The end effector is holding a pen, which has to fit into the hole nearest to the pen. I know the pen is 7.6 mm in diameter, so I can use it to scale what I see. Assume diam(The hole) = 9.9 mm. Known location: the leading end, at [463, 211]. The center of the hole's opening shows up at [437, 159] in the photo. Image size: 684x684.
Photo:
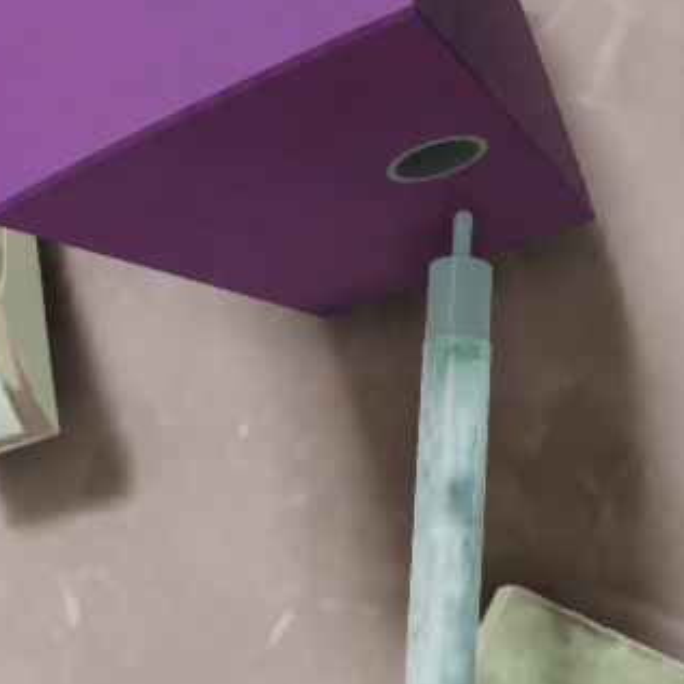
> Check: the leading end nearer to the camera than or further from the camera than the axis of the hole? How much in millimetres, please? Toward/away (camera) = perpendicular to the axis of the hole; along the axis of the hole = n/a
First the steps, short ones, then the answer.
Leading end at [463, 211], hole at [437, 159]
Gap along the axis ≈ 4.1 mm
Pushed straight in, it lands at [453, 180]
Its miss has a component of 24.2 px further from the camera
Scale that way ≈ 2.88 px/mm
Offset = 24.2 / 2.88 = 8.4 mm
Final answer: 8.4 mm further

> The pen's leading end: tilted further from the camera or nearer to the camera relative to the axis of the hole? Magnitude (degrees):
8° further

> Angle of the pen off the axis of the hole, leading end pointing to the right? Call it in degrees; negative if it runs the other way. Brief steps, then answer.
Leading end at [463, 211]
30 mm back along its center line: [451, 461]
If it were straight, that would be at [537, 455]
The difference has a component of 83.1 px to the left
At about 8.93 px/mm, that's 83.1 / 8.93 = 9.3 mm
Its rear end leans asin(9.3 / 30) = 18° that way, so its leading end points to the right
Final answer: 18

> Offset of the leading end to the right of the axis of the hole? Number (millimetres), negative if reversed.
1.1
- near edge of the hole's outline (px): [432, 144]
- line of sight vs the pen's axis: 66°
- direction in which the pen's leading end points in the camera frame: [0.05, -0.97, 0.23]
